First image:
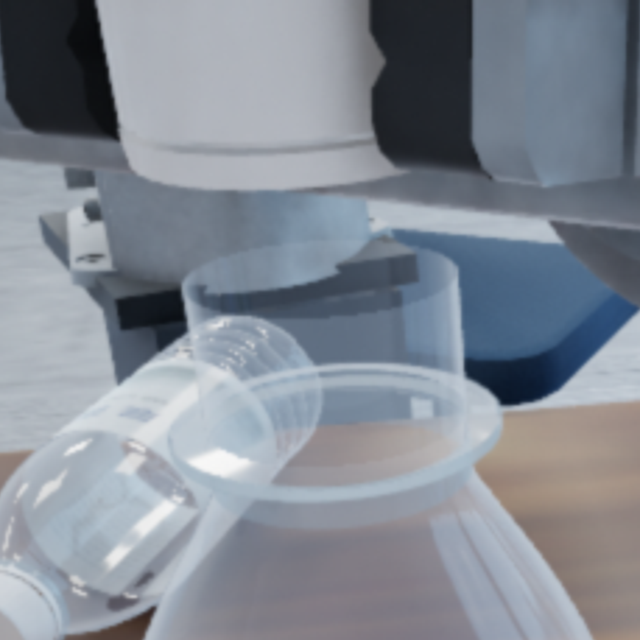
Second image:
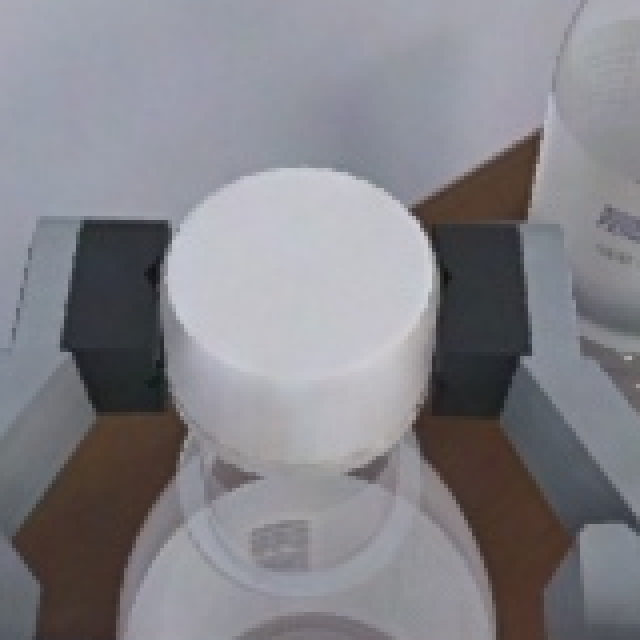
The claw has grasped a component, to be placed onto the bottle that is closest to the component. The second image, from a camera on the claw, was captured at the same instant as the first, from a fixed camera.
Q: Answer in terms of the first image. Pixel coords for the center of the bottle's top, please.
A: [339, 413]

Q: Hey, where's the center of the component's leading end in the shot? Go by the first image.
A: [303, 147]

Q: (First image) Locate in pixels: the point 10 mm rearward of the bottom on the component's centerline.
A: [286, 35]

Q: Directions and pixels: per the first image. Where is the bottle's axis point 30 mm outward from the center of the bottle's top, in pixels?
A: [305, 112]

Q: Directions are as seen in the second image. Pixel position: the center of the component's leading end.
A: [299, 360]

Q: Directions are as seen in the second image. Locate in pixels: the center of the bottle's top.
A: [300, 470]

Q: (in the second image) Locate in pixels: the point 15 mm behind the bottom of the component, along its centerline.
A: [299, 281]

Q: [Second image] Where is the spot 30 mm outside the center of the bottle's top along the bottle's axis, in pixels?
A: [294, 346]

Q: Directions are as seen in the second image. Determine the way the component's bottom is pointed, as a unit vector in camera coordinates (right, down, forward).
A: [-0.02, 0.75, 0.66]

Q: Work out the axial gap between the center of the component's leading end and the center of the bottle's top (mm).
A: 26.8 mm

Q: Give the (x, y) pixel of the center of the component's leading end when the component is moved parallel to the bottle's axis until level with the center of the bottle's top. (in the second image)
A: [303, 468]

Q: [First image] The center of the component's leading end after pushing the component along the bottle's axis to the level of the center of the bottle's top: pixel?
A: [334, 413]

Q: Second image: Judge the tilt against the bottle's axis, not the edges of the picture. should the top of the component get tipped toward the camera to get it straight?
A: yes

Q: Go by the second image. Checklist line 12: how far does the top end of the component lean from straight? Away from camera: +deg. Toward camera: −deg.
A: 2°

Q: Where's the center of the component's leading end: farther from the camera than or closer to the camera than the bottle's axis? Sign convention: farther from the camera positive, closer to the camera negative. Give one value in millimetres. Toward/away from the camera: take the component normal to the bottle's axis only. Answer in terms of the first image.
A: 0.2
